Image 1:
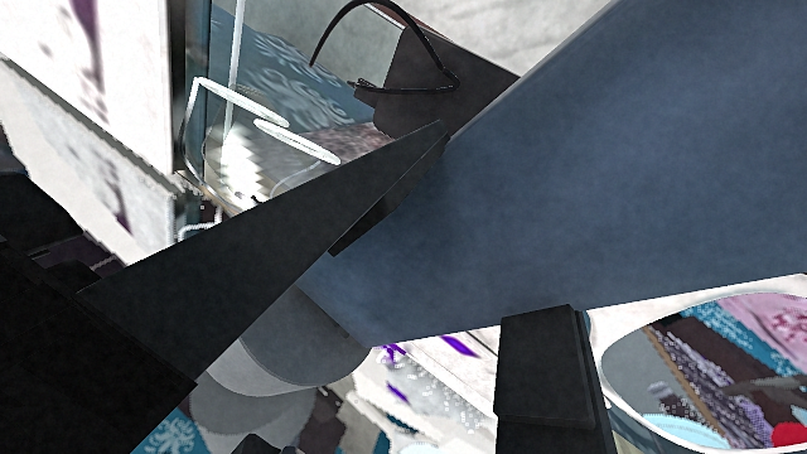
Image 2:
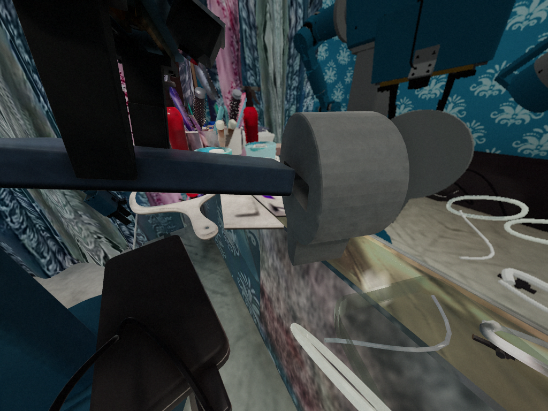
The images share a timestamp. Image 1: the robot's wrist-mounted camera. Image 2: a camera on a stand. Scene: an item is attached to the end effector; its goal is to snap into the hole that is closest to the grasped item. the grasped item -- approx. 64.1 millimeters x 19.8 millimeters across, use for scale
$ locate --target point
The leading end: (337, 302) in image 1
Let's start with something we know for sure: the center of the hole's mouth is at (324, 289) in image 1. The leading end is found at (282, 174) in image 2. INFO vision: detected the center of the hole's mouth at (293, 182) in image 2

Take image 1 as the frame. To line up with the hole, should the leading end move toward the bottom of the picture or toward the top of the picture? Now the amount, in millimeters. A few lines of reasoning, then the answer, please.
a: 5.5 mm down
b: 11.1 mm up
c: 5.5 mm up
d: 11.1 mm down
Leading end at (337, 302), hole at (324, 289)
Gap along the axis ≈ 7.5 mm
Pushed straight in, it lands at (330, 306)
Its miss has a component of 17.5 px toward the bottom of the picture
Scale that way ≈ 1.57 px/mm
Offset = 17.5 / 1.57 = 11.1 mm
Answer: b
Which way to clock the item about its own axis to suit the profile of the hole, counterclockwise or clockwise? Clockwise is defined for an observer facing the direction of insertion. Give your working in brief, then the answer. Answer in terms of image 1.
Across its leading end, its midline runs from (301, 268) to (371, 334)
Matched to the hole, that would run from (305, 265) to (368, 339)
So it's rolled about 7° counterclockwise
Answer: Clockwise
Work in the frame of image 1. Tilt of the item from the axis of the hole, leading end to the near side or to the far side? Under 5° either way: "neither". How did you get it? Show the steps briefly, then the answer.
If it were straight, the item would be seen about 39° from end-on
It's seen about 29° from end-on
Its rear end leans 39 - 29 = 10° to the near side, so its leading end points to the far side
Answer: Far side
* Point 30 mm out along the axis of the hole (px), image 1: (354, 273)
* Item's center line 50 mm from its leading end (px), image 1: (385, 280)
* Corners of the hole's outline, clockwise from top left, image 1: (278, 257), (304, 242), (362, 316), (345, 340)
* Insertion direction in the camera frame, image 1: [-0.74, 0.45, 0.50]
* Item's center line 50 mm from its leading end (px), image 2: (222, 170)
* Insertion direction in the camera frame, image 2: [0.98, -0.11, 0.17]
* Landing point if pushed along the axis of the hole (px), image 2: (290, 173)
